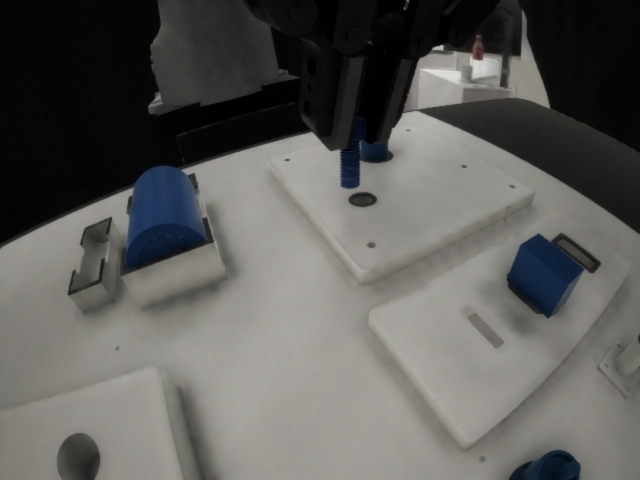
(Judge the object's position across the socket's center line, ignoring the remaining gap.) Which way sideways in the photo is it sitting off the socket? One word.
left

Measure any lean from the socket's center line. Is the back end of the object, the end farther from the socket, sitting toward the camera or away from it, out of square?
Away from it

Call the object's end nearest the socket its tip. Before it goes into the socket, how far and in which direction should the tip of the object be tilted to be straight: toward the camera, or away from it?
10° away from the camera

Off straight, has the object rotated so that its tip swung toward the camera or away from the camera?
Toward the camera

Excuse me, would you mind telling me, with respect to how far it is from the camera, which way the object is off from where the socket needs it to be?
Too near the camera

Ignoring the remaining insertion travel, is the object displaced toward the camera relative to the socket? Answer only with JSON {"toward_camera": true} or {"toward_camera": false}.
{"toward_camera": true}

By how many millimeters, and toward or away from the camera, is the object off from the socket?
7.0 mm toward the camera.
